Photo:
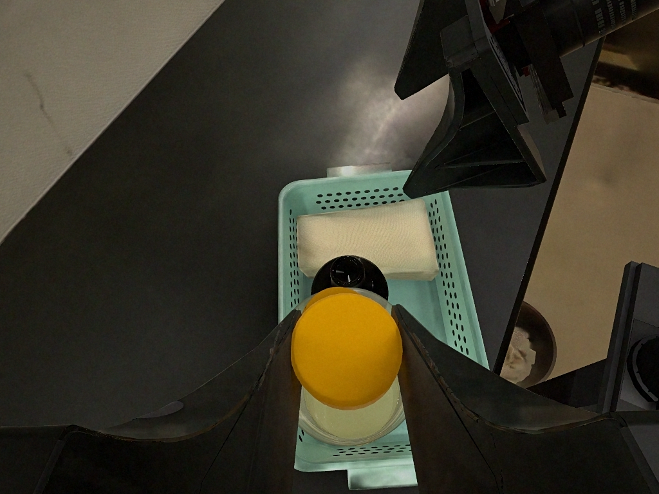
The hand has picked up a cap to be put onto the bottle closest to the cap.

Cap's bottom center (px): x=347, y=355
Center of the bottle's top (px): x=337, y=319
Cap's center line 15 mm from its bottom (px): x=345, y=345
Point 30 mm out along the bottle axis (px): x=331, y=292
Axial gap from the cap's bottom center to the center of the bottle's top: 17.8 mm
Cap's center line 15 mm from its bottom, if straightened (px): x=345, y=345
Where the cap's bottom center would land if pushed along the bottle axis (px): x=349, y=365

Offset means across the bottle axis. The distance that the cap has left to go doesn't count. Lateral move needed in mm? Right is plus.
-4.1 mm

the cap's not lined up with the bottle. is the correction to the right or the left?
to the left

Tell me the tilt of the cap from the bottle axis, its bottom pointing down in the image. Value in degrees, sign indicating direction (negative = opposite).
-1

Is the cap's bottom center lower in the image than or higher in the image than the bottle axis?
Lower

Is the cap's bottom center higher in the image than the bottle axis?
No
